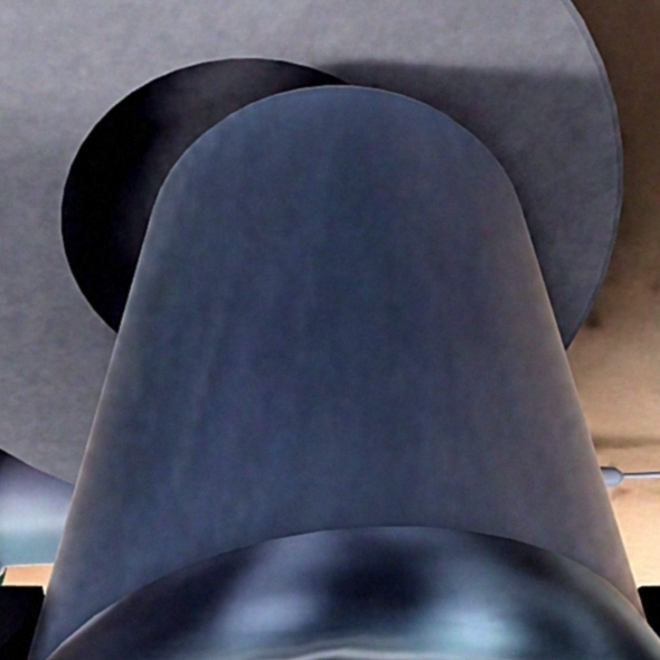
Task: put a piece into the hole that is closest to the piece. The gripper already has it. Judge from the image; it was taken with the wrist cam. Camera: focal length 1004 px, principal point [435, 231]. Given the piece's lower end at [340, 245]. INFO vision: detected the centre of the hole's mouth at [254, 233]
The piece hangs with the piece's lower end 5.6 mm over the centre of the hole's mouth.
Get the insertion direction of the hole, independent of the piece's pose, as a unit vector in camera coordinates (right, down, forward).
[-0.15, -0.49, 0.86]

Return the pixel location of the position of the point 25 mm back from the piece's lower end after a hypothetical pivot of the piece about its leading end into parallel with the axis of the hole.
[353, 333]

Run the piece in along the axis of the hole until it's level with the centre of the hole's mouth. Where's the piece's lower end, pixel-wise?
[337, 228]

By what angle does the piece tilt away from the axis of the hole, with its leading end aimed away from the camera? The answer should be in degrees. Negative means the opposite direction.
-3.4

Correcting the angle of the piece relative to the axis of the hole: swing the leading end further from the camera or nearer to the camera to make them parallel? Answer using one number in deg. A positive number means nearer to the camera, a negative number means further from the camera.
-3.4

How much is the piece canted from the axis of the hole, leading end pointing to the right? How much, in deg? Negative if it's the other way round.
3.8

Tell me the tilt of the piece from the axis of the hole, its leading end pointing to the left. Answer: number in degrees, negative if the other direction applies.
-3.8
